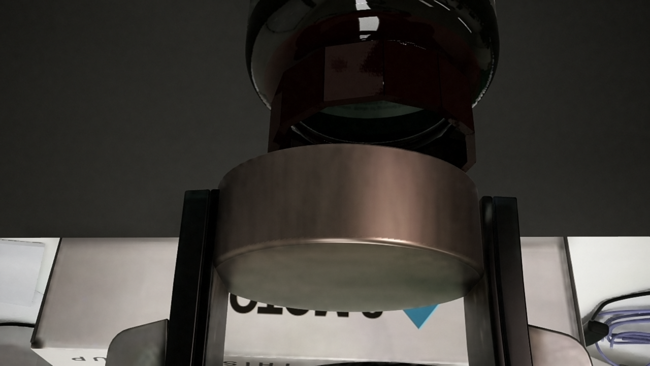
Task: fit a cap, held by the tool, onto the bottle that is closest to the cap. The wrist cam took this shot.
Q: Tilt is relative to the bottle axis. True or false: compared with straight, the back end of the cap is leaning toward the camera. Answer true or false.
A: false
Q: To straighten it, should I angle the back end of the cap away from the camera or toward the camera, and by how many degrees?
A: Toward the camera, 6 degrees
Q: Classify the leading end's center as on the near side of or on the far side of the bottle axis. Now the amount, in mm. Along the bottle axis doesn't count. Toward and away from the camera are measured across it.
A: near side, 6.8 mm
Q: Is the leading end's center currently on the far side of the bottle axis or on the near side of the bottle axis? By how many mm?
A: near side, 6.8 mm
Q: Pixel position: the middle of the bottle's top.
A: (372, 158)
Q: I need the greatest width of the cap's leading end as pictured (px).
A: 260 px
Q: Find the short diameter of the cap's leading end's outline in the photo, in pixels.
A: 97 px
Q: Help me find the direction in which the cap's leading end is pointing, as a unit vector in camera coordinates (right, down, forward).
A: [0.02, -0.92, 0.39]
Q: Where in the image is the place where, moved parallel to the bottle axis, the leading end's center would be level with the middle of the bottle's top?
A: (347, 142)
